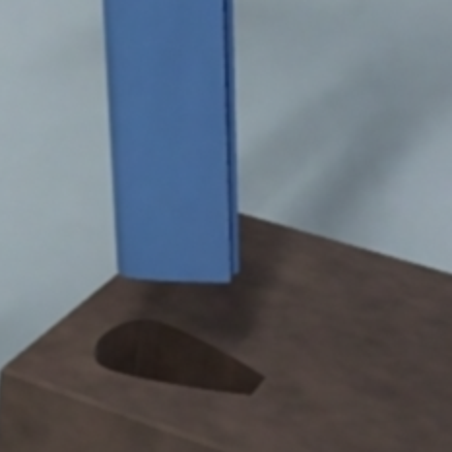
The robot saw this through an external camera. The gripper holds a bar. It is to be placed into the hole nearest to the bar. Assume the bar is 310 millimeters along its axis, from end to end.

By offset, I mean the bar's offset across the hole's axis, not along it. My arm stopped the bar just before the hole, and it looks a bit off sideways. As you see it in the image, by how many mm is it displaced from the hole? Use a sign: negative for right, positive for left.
+1.5 mm
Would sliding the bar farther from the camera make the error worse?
Yes
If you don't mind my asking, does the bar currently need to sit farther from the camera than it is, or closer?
closer
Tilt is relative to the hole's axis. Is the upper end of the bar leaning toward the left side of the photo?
Yes
